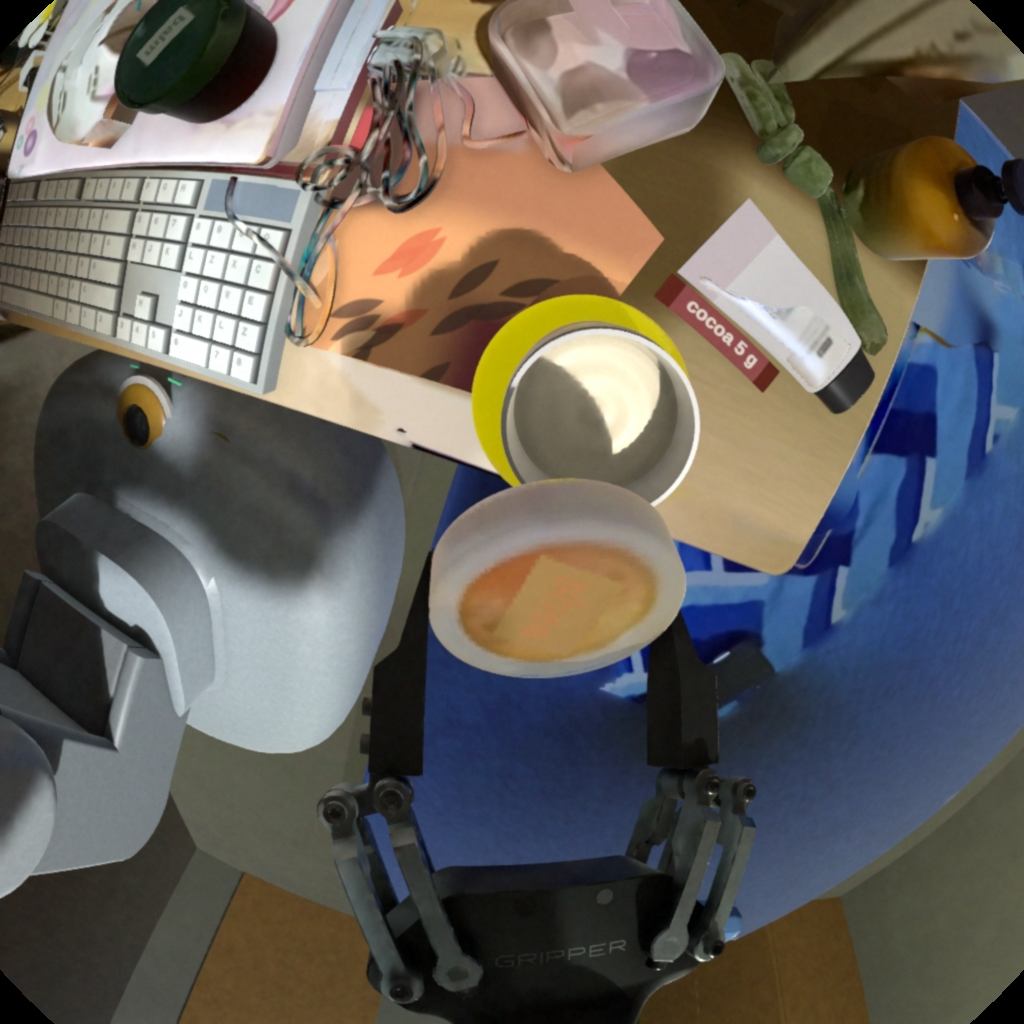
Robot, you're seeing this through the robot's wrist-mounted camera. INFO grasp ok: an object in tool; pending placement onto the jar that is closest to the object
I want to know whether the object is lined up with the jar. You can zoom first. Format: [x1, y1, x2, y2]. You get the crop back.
[300, 160, 890, 750]
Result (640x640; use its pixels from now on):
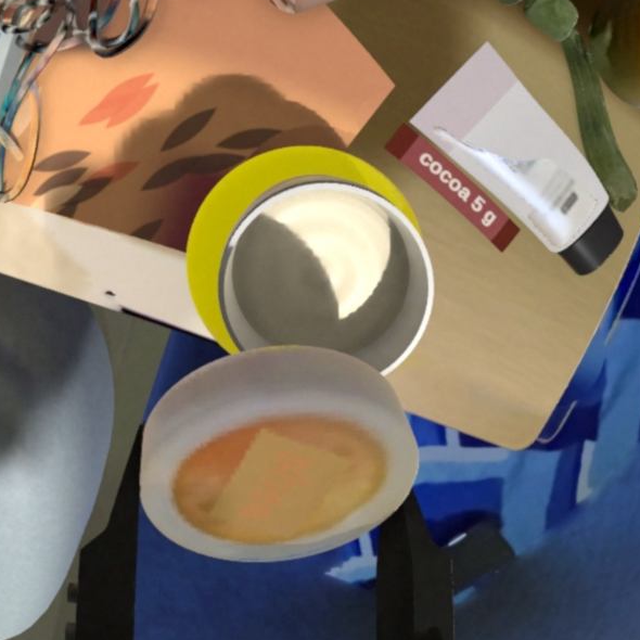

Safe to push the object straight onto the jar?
Not yet. Tilt the object's rear end 7 degrees left and 19 degrees toward the camera, pivoting on its leading end. Shift the object 18 mm right and 33 mm toward the camera. Then slide it straight on.

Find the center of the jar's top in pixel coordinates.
[327, 293]

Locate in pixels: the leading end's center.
[275, 448]

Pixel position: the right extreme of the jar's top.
[434, 286]

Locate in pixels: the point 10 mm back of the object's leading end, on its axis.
[280, 478]

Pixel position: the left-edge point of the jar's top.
[218, 303]

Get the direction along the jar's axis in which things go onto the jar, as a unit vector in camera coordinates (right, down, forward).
[0.10, -0.41, 0.91]

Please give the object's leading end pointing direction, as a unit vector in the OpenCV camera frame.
[-0.07, -0.67, 0.74]

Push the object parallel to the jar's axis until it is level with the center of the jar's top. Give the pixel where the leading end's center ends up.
[276, 404]

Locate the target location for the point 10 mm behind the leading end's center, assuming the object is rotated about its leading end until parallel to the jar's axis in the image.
[274, 469]

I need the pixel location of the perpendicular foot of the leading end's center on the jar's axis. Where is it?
[336, 320]
